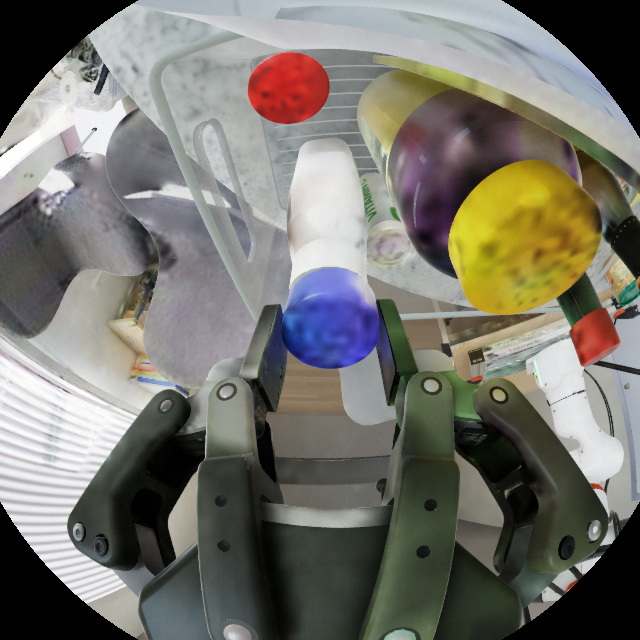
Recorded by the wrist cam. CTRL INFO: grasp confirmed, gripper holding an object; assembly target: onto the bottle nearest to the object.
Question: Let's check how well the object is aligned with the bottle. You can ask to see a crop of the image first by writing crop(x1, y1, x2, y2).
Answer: crop(260, 220, 410, 370)
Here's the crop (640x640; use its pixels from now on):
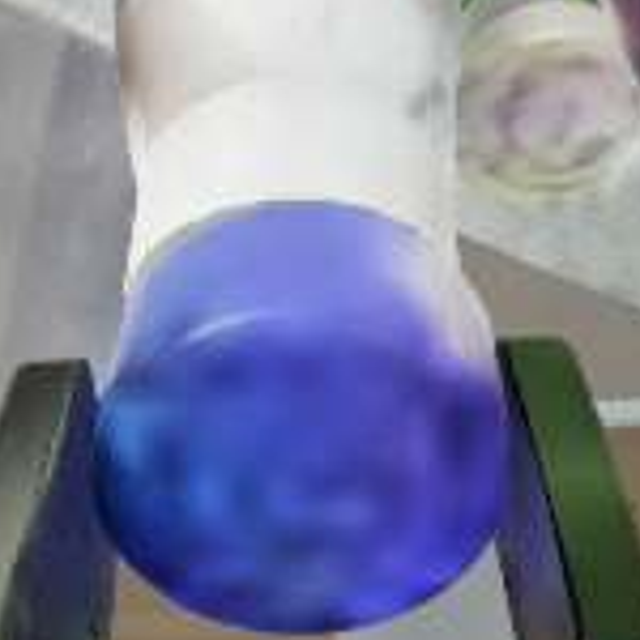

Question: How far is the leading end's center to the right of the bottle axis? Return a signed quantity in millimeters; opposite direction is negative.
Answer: +0.8

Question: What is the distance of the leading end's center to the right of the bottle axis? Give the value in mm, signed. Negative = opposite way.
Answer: +0.8

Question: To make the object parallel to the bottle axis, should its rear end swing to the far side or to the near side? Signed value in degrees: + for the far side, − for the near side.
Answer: +18

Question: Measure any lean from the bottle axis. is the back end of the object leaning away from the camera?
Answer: no

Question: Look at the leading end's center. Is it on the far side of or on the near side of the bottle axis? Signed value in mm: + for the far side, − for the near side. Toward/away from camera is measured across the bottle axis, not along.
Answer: +0.4

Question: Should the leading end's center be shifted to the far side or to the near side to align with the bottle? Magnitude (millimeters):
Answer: near side, 0.4 mm
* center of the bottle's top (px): [295, 322]
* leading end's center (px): [304, 381]
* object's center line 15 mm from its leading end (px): [302, 483]
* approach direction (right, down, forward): [0.00, -0.85, 0.53]
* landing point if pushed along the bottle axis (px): [302, 325]
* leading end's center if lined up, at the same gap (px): [296, 379]
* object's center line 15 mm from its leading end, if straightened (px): [308, 515]
